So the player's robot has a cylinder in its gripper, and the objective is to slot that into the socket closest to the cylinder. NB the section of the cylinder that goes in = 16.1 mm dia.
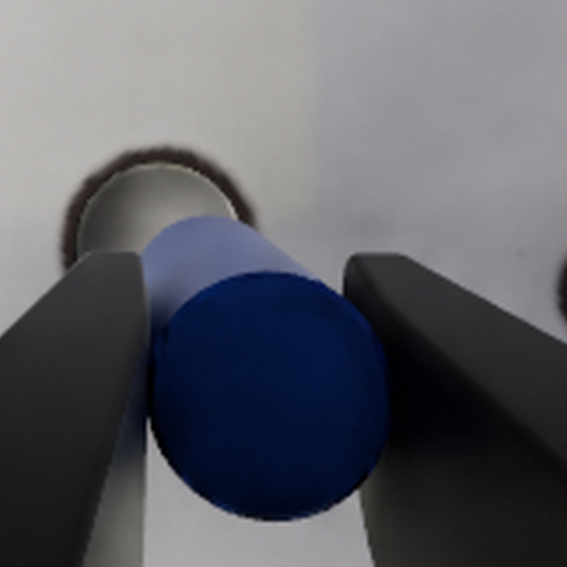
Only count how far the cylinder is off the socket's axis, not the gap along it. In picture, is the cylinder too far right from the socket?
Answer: Yes
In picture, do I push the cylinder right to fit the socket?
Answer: No
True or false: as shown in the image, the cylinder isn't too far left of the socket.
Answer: True
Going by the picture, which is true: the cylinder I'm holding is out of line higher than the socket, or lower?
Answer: lower
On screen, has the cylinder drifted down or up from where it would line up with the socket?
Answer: Down
